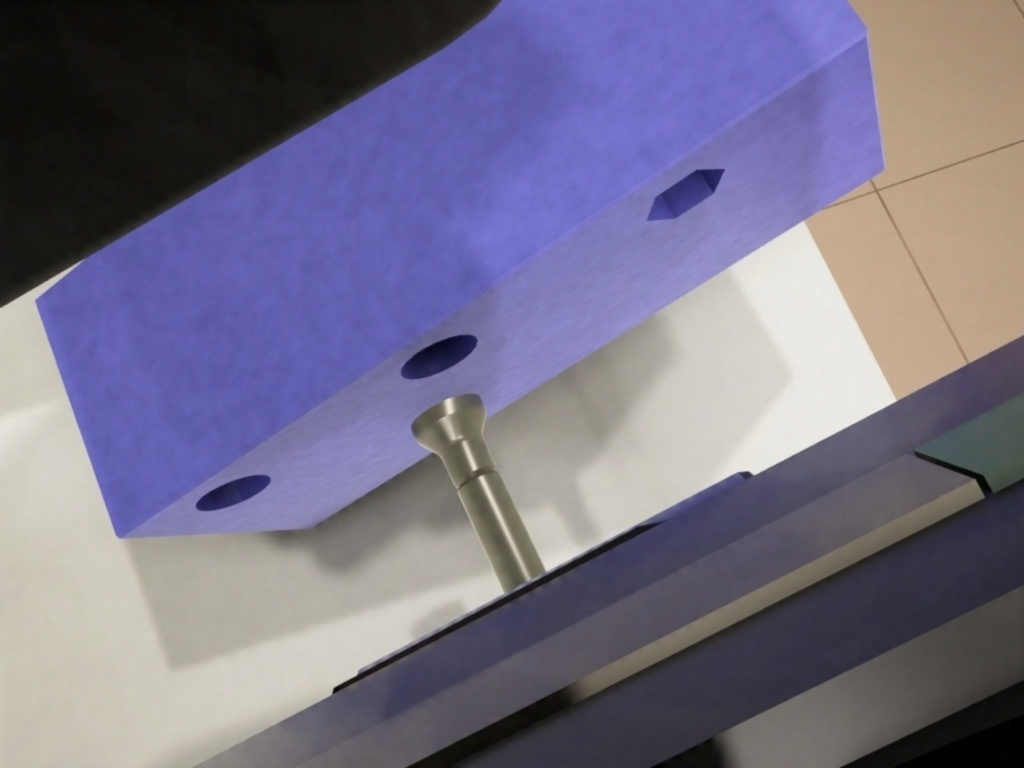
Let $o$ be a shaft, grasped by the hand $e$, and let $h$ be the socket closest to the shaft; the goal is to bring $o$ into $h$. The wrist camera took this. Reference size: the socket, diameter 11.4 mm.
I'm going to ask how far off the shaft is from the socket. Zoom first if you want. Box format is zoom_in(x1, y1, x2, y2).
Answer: zoom_in(180, 280, 600, 700)
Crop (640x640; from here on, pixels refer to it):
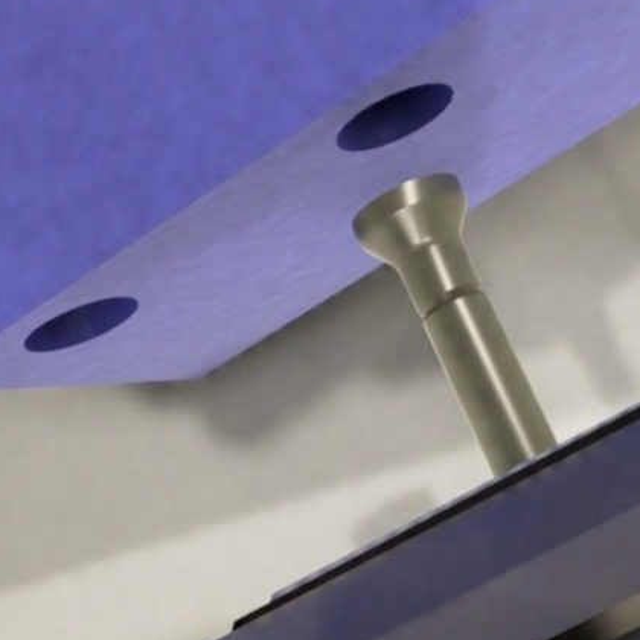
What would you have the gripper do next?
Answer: Shift the shaft 2.5 mm right. Then slide it straight in.
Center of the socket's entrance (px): [395, 118]
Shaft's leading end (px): [403, 198]
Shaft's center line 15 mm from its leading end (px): [474, 351]
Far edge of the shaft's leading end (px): [411, 214]
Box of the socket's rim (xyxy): [336, 83, 452, 151]
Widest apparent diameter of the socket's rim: 128 px
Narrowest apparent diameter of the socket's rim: 44 px
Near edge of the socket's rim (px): [385, 96]
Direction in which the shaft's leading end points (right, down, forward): [-0.43, -0.85, 0.32]
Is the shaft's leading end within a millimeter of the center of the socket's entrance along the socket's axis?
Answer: No
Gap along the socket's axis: 7.2 mm
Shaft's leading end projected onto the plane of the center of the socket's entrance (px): [369, 128]
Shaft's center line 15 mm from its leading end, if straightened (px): [476, 351]
